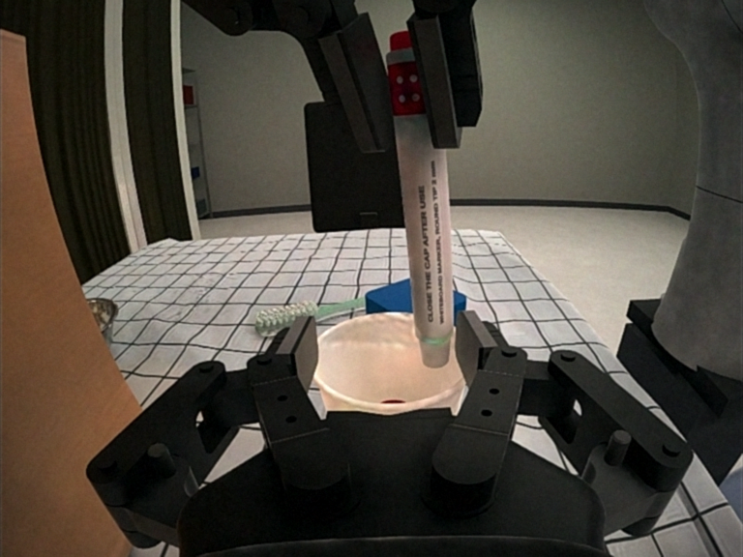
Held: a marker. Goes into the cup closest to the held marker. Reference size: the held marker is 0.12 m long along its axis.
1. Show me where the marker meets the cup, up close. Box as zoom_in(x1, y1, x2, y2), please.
zoom_in(250, 157, 650, 557)
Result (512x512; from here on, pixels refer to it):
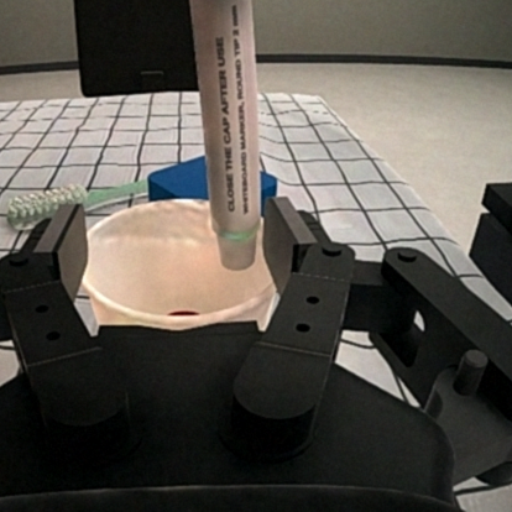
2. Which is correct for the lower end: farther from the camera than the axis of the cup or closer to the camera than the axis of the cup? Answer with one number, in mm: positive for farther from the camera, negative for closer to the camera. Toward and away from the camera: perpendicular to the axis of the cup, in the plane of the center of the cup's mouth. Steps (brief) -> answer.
Lower end at [237, 259], cup at [181, 248]
Gap along the axis ≈ 4.7 mm
Pushed straight in, it lands at [236, 271]
Its miss has a component of 22.5 px closer to the camera
Scale that way ≈ 1.73 px/mm
Offset = 22.5 / 1.73 = 13.0 mm
So: -13.0
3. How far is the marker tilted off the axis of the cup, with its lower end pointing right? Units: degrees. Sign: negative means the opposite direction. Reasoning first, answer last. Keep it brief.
Lower end at [237, 259]
50 mm back along its center line: [229, 113]
If it were straight, that would be at [242, 108]
The difference has a component of 13.8 px left
At about 3.69 px/mm, that's 13.8 / 3.69 = 3.7 mm
Its tail end leans asin(3.7 / 50) = 4° that way, so its lower end points right
So: 4
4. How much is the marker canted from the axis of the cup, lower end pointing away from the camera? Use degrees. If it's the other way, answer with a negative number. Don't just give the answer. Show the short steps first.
If it were straight, the marker would be seen about 54° from end-on
It's seen about 50° from end-on
Its tail end leans 54 - 50 = 4° closer to the camera, so its lower end points farther from the camera
So: 4
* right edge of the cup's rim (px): [282, 248]
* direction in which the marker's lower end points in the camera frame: [0.13, 0.89, 0.44]
